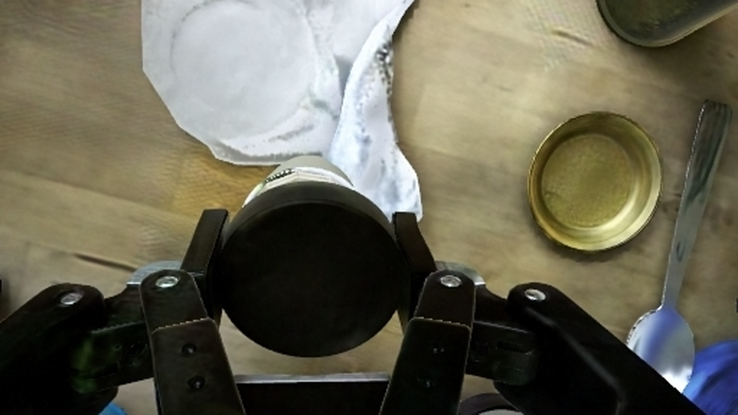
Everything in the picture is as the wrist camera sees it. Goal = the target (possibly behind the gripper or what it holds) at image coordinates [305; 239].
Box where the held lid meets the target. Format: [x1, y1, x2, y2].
[150, 90, 430, 370]
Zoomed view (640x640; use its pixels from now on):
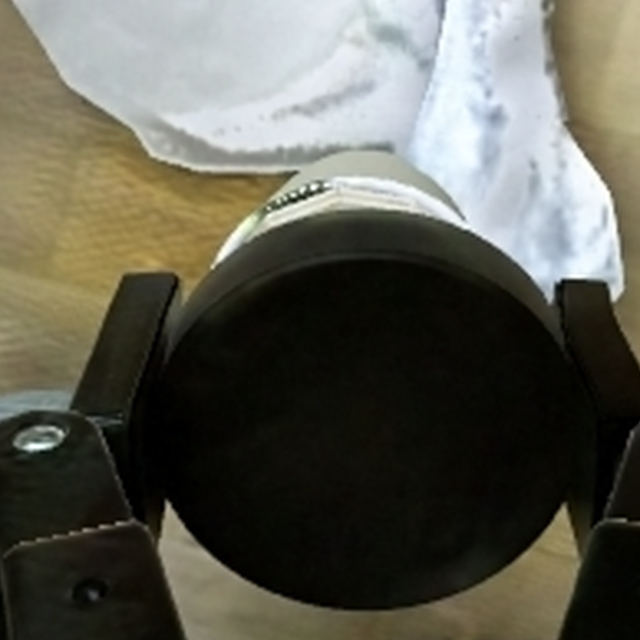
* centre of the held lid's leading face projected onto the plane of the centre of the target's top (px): [368, 343]
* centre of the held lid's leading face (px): [369, 389]
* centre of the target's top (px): [355, 341]
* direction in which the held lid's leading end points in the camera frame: [-0.09, -0.43, 0.90]
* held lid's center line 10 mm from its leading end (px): [370, 431]
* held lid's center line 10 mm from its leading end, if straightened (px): [370, 408]

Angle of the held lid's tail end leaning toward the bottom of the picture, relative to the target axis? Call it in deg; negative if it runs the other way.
+17

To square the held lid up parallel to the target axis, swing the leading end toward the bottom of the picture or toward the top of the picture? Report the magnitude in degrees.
down, 17°
